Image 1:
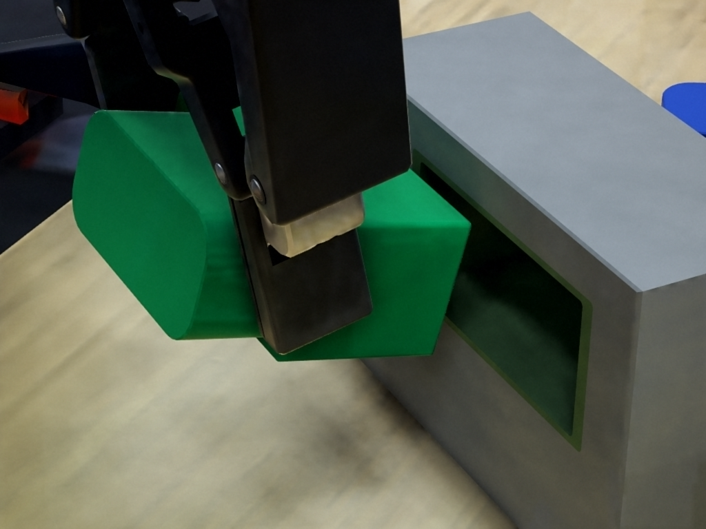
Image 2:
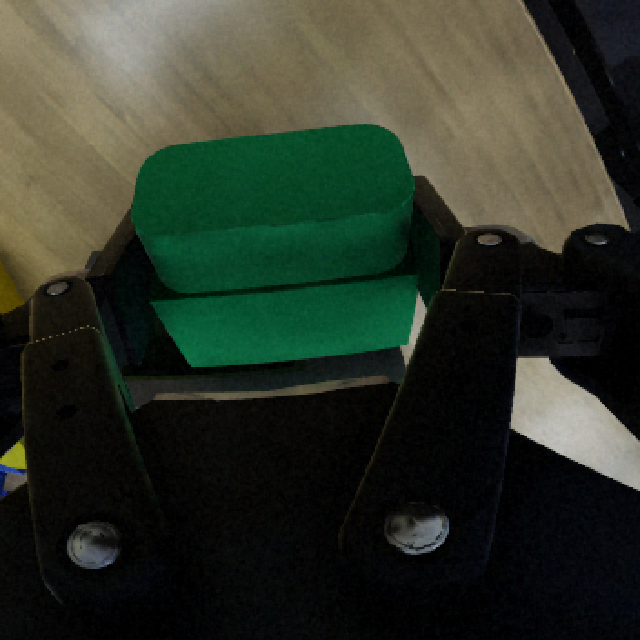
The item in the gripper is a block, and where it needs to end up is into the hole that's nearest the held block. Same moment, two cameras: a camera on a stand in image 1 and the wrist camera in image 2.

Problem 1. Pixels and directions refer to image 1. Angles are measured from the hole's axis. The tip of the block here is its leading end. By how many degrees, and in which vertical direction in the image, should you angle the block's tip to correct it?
11° up

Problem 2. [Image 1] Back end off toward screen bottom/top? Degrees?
Toward screen top, 11°

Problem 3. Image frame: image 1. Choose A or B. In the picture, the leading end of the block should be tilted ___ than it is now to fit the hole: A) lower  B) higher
B

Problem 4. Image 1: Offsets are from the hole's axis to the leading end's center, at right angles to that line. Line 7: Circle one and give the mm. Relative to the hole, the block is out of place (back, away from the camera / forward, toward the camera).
Back, away from the camera, 26 mm

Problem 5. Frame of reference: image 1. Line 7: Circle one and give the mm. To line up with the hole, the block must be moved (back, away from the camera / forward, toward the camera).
Forward, toward the camera, 26 mm

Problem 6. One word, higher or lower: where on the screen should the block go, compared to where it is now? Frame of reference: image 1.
lower

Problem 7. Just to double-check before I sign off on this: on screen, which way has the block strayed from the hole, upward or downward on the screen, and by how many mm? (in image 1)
Upward, 21 mm

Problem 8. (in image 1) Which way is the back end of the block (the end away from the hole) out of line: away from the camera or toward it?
Toward it
